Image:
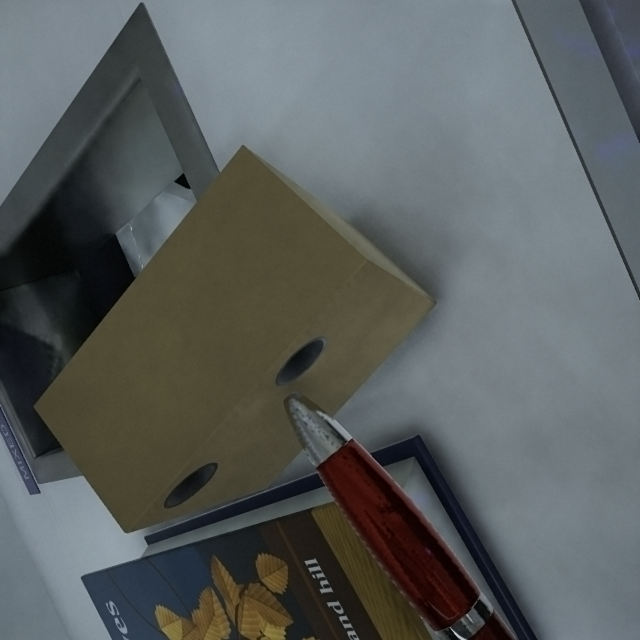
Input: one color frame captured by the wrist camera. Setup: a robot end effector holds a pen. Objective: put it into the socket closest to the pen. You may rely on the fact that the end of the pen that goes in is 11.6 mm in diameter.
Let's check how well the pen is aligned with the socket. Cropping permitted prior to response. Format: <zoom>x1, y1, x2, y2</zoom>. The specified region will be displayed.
<zoom>180, 320, 440, 580</zoom>
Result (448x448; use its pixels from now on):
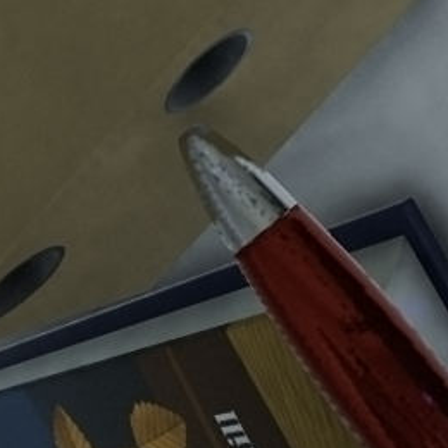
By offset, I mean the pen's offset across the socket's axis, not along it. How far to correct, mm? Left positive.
-7 mm
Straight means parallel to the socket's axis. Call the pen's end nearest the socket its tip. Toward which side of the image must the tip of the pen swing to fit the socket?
Left
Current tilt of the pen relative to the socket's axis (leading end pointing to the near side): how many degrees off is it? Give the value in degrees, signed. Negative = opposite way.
+9
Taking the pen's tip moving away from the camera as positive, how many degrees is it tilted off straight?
-9°
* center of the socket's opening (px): (209, 71)
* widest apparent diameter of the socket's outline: 101 px
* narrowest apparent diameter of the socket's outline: 31 px
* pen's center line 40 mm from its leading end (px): (401, 403)
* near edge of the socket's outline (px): (199, 58)
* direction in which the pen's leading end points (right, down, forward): [-0.62, -0.76, 0.19]
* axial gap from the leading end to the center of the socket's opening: 4 mm
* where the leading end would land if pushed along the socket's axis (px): (169, 109)
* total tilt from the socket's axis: 10°
